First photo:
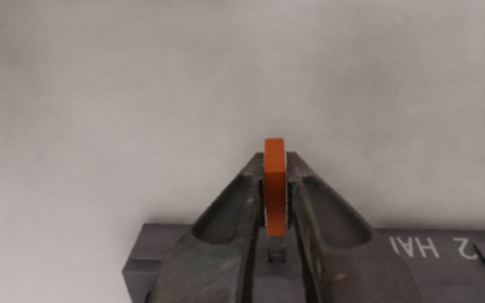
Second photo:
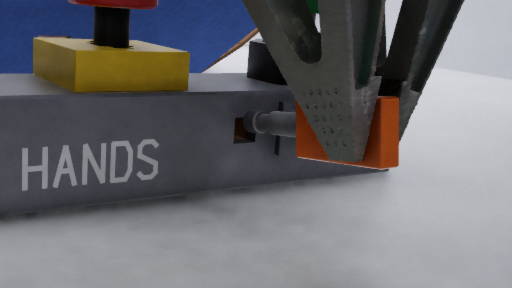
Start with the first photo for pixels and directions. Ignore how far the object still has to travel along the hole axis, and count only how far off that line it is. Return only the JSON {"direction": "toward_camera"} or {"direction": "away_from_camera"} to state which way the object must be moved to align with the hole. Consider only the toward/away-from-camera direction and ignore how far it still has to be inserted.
{"direction": "away_from_camera"}
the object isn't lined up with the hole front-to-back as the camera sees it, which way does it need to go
back, away from the camera
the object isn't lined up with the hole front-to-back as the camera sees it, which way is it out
forward, toward the camera
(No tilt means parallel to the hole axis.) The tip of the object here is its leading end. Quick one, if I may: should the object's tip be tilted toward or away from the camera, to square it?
Toward
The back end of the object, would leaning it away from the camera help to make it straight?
Yes
